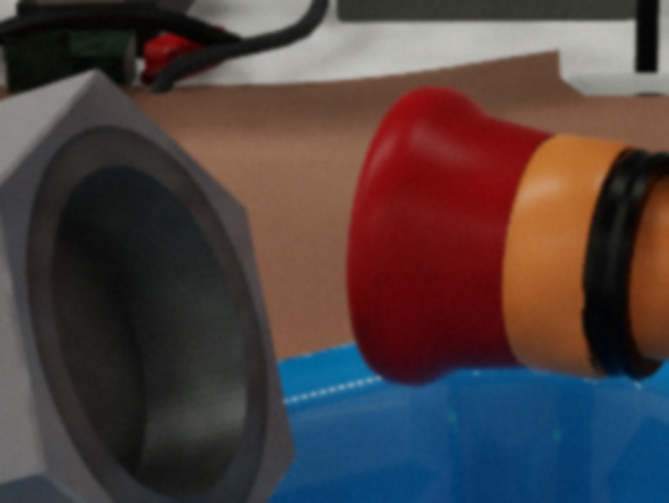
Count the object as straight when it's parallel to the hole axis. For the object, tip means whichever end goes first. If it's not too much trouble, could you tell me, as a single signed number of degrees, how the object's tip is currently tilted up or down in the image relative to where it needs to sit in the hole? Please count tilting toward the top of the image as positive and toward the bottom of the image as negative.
+22°

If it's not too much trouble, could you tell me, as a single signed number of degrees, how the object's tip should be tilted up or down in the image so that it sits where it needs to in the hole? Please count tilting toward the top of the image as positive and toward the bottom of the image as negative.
-22°

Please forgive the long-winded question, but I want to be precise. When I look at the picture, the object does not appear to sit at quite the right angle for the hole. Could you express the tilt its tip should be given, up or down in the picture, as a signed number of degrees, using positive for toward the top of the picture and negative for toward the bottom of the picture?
-22°

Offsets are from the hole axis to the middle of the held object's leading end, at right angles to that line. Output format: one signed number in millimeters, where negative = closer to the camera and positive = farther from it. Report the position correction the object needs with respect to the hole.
-21.8

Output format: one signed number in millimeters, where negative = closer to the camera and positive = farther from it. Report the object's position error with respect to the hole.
21.8

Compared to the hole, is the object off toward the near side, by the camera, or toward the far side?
Toward the far side, 21.8 mm.

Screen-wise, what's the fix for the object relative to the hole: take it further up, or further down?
Take it further down on the screen.

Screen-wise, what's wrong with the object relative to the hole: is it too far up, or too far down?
It's too far up on the screen.

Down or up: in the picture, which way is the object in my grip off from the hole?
up

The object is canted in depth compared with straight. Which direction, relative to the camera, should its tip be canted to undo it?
Away from the camera

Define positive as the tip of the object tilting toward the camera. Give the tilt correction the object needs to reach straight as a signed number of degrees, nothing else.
-5

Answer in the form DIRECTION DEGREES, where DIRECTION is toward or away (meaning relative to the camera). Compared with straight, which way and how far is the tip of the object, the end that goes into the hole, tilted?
toward 5
